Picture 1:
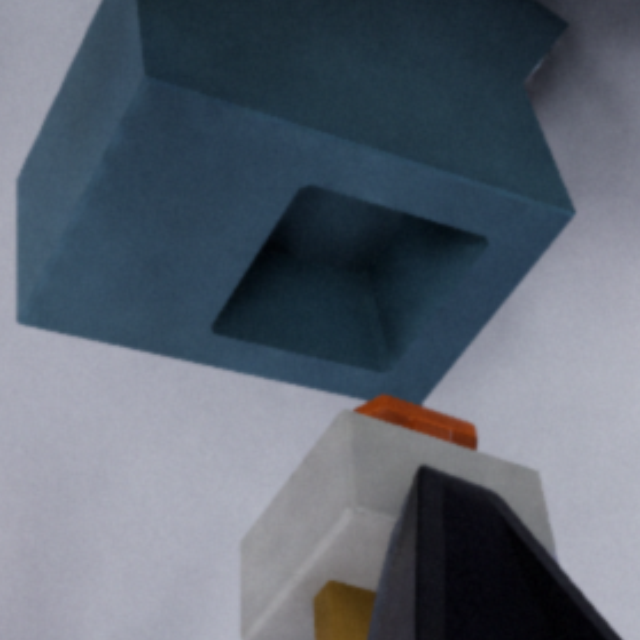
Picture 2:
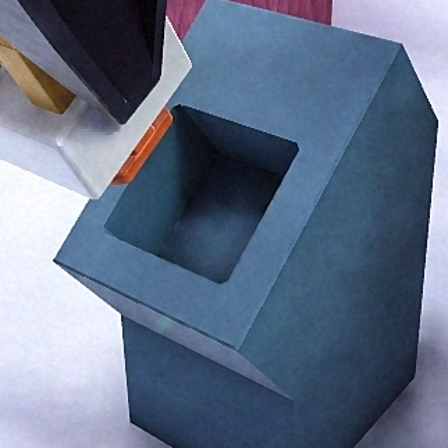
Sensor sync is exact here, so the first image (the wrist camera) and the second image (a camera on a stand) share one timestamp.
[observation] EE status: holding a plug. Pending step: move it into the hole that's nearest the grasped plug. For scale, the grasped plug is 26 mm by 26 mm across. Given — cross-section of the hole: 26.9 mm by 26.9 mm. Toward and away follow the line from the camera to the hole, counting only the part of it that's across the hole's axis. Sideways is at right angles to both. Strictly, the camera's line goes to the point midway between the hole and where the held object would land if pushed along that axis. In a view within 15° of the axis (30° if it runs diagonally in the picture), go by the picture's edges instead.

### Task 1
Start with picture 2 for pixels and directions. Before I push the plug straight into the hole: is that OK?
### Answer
No. Tilt the plug's tail end 7 degrees to the left and 2 degrees nearer to the camera, pivoting on its leading end. Shift the plug 5.4 mm to the right and 4.1 mm nearer to the camera. Then push it straight in.

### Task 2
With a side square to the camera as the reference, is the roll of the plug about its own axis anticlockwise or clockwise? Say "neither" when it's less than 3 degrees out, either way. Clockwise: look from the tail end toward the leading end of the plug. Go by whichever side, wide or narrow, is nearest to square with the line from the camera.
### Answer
anticlockwise

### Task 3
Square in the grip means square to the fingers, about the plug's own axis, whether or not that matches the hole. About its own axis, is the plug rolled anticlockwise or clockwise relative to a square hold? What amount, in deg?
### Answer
1 degree clockwise
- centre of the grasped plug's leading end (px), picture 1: (383, 462)
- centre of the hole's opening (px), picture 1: (349, 286)
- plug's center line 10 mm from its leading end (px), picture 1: (390, 529)
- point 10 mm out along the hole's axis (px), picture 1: (362, 344)
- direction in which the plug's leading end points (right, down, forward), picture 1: [-0.08, -0.67, 0.74]
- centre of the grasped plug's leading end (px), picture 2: (100, 133)
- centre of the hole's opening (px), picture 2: (198, 189)
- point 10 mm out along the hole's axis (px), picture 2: (174, 162)
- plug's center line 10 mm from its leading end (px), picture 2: (74, 95)
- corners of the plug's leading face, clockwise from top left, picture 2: (79, 76), (182, 112), (124, 196), (22, 152)
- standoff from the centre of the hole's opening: 22.9 mm
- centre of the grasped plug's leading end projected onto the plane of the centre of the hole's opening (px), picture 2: (162, 196)
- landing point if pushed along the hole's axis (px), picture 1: (351, 322)
